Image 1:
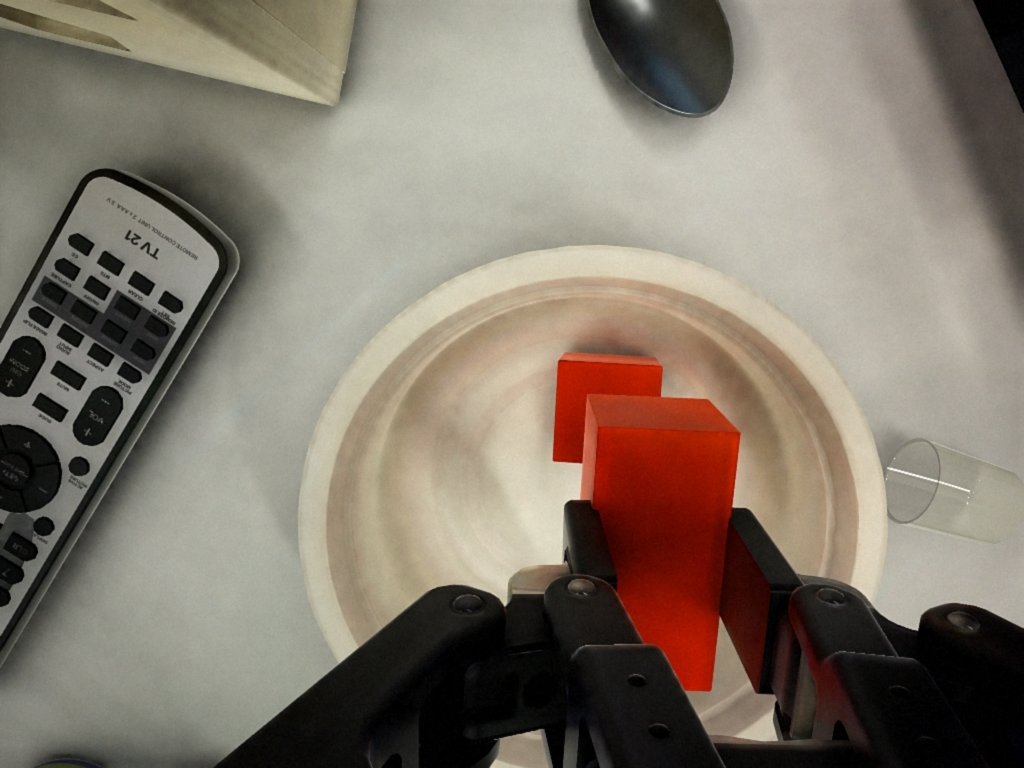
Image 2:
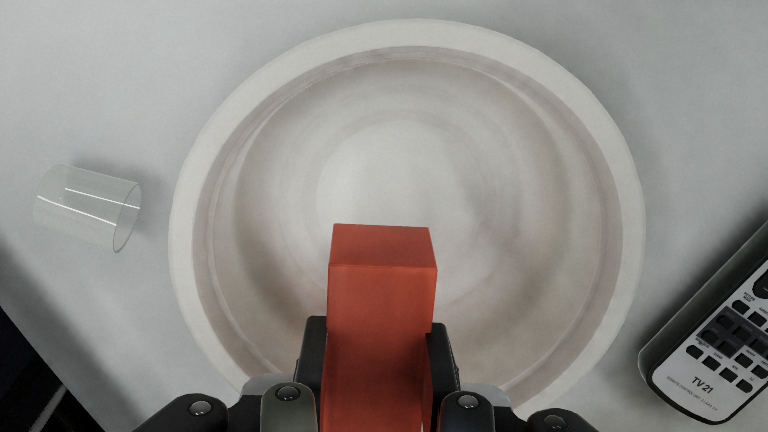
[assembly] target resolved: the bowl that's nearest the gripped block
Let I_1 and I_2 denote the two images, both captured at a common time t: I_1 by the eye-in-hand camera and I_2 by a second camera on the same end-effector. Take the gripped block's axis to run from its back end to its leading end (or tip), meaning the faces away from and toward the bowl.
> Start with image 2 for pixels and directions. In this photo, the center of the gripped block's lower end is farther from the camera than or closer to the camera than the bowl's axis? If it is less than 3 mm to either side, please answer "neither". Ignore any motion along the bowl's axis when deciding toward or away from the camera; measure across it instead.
farther
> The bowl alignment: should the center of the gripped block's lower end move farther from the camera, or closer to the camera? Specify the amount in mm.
11 mm closer
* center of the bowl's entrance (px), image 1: (588, 544)
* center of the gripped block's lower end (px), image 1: (637, 513)
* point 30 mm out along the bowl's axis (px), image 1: (597, 598)
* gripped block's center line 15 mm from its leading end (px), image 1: (647, 538)
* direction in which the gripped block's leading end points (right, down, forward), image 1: [0.01, -0.22, 0.98]
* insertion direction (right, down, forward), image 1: [0.03, -0.20, 0.98]
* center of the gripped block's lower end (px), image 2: (375, 310)
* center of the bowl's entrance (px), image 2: (410, 264)
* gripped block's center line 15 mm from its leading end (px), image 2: (375, 335)
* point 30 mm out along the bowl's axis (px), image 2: (417, 311)
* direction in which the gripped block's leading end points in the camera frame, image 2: [-0.02, -0.37, 0.93]
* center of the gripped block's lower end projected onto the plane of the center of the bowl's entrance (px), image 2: (374, 297)
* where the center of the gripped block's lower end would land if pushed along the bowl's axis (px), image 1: (633, 501)
